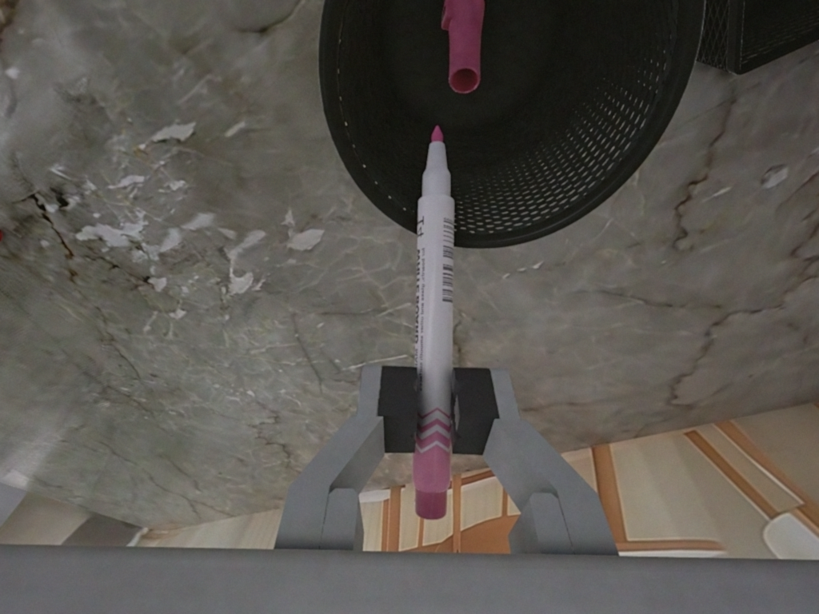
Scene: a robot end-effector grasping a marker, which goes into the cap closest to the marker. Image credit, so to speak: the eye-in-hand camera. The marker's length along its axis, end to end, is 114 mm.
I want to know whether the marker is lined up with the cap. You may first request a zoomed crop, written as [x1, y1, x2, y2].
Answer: [320, 0, 570, 250]
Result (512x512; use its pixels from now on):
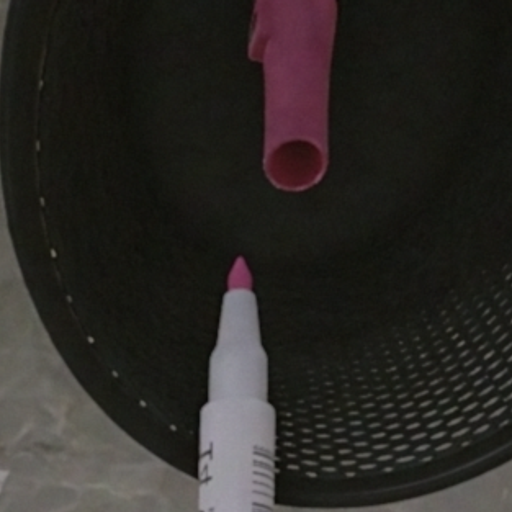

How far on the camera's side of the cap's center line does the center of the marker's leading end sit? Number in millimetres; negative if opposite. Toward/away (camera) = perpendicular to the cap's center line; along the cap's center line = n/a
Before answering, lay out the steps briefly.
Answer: Leading end at (240, 259), cap at (295, 164)
Gap along the axis ≈ 27.6 mm
Pushed straight in, it lands at (246, 122)
Its miss has a component of 43.3 px towards the camera
Scale that way ≈ 5.47 px/mm
Offset = 43.3 / 5.47 = 7.9 mm
=> 7.9

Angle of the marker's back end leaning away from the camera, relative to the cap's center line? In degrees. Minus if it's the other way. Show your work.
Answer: If it were straight, the marker would be seen about 46° from end-on
It's seen about 58° from end-on
Its back end leans 58 - 46 = 12° away from the camera, so its leading end points towards the camera
=> 12
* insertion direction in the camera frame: [0.06, -0.95, 0.30]
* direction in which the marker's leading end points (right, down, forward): [0.02, -0.99, 0.11]
